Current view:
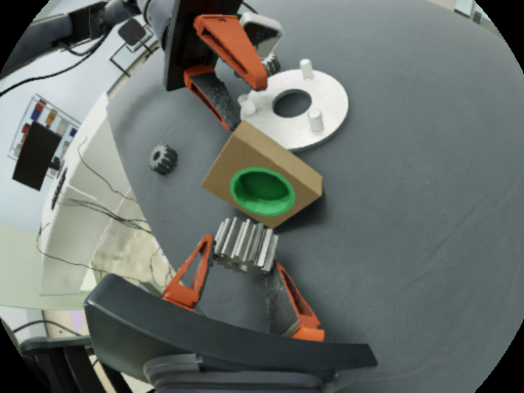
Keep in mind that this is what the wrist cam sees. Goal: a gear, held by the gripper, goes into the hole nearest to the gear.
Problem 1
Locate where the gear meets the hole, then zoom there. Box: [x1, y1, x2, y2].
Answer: [200, 120, 370, 290]
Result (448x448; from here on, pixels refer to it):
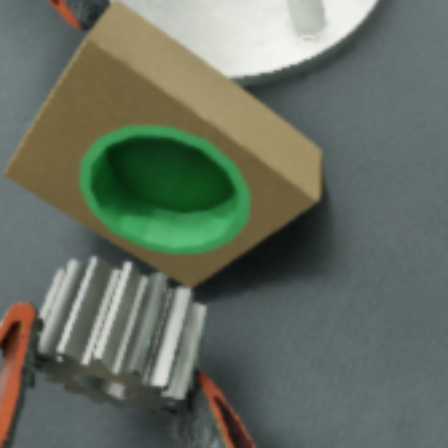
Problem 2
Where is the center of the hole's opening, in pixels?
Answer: (162, 196)
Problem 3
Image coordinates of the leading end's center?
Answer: (132, 300)
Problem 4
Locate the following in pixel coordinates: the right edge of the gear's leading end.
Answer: (207, 323)
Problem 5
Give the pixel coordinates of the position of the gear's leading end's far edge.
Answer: (123, 326)
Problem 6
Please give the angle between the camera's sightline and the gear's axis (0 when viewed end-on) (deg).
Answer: 66.0 degrees
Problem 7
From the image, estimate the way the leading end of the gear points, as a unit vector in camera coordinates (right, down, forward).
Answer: [0.25, -0.78, 0.58]
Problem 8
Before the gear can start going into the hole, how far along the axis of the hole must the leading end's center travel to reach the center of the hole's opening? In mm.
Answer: 29.2 mm
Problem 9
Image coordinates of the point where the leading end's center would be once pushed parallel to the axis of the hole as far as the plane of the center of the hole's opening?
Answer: (157, 221)
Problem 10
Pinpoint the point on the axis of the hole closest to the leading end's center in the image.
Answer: (136, 277)
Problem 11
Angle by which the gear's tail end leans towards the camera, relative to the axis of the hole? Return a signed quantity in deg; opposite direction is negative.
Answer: -7.8
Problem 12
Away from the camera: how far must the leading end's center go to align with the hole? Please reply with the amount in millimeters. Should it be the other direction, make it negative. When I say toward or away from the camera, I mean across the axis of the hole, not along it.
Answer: -11.0
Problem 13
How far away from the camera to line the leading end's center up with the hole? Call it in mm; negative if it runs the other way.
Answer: -11.0
